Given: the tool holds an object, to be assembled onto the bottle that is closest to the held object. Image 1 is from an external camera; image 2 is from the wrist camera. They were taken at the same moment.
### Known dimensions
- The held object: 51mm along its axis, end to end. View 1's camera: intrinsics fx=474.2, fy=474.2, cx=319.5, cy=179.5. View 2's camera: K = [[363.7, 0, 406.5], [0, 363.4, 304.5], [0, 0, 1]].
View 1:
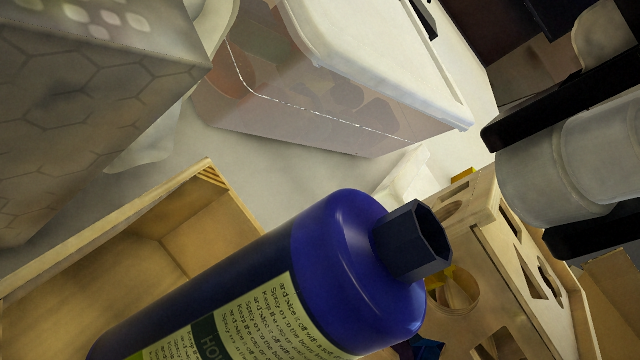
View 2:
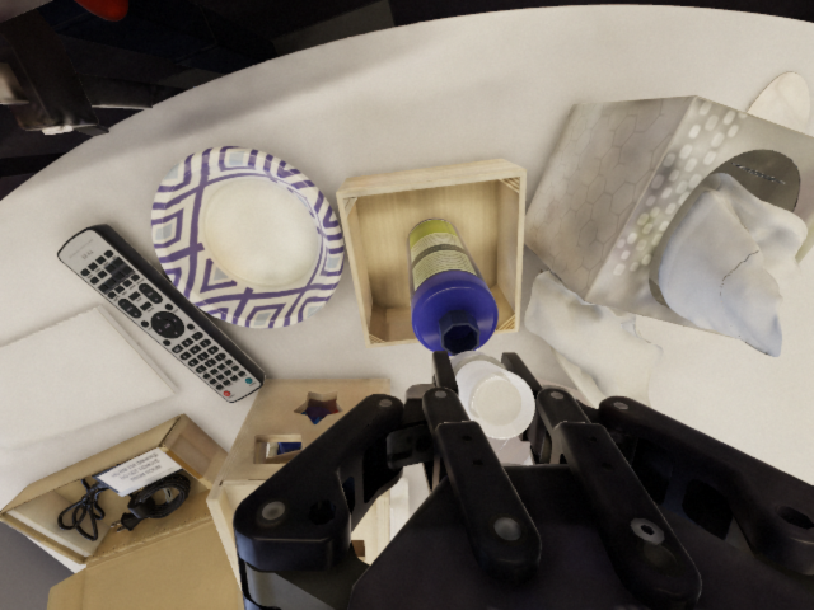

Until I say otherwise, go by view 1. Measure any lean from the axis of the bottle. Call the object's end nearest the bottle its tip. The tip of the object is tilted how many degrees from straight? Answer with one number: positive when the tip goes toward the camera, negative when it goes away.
-30°
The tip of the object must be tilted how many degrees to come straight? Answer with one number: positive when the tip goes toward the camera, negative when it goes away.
+30°
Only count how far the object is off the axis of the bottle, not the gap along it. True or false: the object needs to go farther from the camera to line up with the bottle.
False
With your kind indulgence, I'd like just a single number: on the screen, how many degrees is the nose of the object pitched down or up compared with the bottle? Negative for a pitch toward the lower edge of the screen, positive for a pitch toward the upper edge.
+8°
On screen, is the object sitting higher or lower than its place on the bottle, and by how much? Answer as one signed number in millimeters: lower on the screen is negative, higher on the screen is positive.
+0.9 mm
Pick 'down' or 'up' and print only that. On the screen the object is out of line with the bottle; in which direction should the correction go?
down
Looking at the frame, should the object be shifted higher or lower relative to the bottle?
Lower
